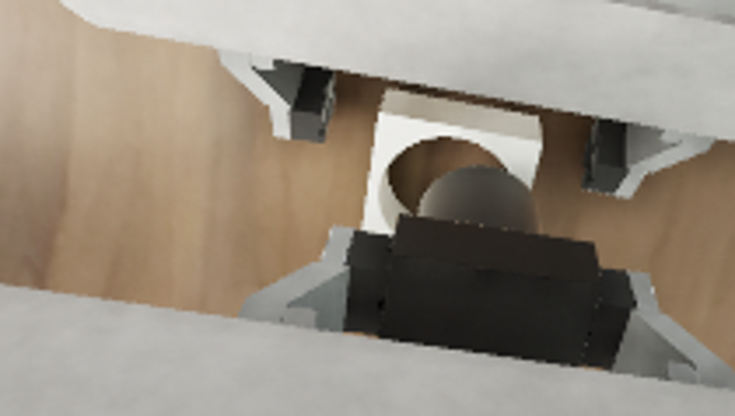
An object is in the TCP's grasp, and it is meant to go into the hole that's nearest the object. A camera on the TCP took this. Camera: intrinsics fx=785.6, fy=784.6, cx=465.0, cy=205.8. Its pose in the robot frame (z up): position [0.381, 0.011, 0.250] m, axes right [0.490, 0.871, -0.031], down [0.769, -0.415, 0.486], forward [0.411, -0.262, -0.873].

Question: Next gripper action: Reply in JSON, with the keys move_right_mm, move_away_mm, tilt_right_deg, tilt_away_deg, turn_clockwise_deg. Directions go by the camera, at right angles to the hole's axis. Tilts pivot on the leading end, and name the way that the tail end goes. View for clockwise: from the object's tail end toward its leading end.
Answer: {"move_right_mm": -9.9, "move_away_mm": -3.7, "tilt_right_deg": 0, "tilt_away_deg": -1, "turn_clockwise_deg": 0}
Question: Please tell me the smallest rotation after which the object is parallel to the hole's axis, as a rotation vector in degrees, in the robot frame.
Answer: [0, -1, 0]
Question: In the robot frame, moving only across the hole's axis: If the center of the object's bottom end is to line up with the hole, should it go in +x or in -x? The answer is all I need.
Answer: -x
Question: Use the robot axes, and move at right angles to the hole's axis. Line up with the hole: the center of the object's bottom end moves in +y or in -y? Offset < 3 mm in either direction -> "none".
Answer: -y
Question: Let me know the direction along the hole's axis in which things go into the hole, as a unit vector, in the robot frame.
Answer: [0.00, 0.00, -1.00]
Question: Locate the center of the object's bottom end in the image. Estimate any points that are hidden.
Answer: [479, 218]
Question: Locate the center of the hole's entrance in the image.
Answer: [447, 199]
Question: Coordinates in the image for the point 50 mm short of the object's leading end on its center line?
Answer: [476, 324]
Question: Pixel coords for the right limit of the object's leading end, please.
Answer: [539, 222]
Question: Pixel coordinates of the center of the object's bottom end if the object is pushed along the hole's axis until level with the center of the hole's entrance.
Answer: [479, 212]
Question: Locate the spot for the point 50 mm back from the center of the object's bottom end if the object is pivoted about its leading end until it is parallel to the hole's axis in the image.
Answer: [476, 321]
